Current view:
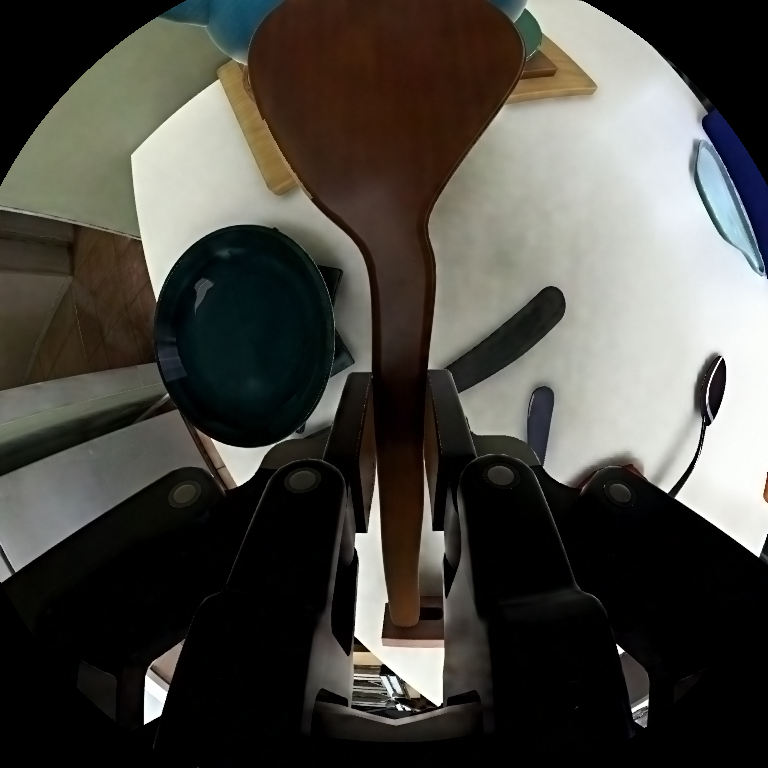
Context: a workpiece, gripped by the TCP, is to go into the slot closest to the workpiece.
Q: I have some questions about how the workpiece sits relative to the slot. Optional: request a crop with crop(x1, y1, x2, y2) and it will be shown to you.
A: crop(340, 550, 460, 670)
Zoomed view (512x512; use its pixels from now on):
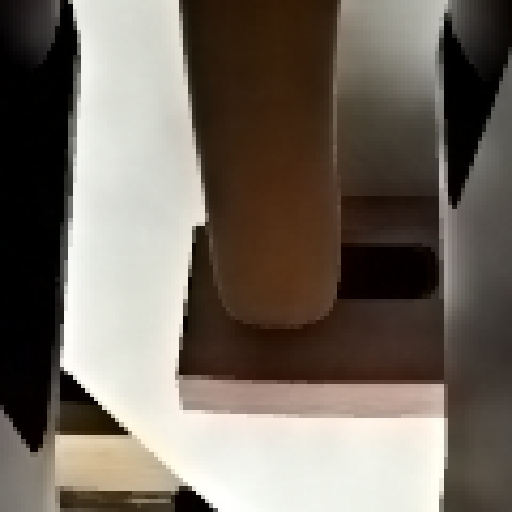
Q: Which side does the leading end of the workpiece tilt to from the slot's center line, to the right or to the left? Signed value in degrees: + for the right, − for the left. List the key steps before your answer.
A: Leading end at (277, 314)
50 mm back along its center line: (279, 204)
If it were straight, that would be at (282, 202)
The difference has a component of 2.6 px to the left
At about 7.65 px/mm, that's 2.6 / 7.65 = 0.3 mm
Its back end leans asin(0.3 / 50) = 0° that way
Answer: 0
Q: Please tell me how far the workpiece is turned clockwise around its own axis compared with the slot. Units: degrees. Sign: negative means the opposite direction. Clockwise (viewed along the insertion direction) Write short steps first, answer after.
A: Across its leading end, its midline runs from (246, 314) to (307, 313)
Matched to the slot, that would run from (247, 312) to (307, 315)
So it's rolled about 3° anticlockwise
Answer: -3
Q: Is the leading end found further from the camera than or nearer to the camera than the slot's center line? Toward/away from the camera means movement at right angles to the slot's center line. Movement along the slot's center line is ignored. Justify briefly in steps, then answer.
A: Leading end at (277, 314), slot at (363, 271)
Gap along the axis ≈ 0.4 mm
Pushed straight in, it lands at (277, 314)
Its miss has a component of 50.0 px nearer to the camera
Scale that way ≈ 5.26 px/mm
Offset = 50.0 / 5.26 = 9.5 mm
Answer: Nearer
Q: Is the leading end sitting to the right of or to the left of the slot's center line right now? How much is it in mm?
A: 13.0 mm left
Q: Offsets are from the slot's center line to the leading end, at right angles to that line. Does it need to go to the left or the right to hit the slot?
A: right
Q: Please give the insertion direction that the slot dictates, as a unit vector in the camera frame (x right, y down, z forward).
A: [0.04, 0.90, 0.43]
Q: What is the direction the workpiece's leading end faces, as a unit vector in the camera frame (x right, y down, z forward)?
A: [0.05, 0.90, 0.43]
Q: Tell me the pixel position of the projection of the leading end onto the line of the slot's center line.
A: (363, 270)
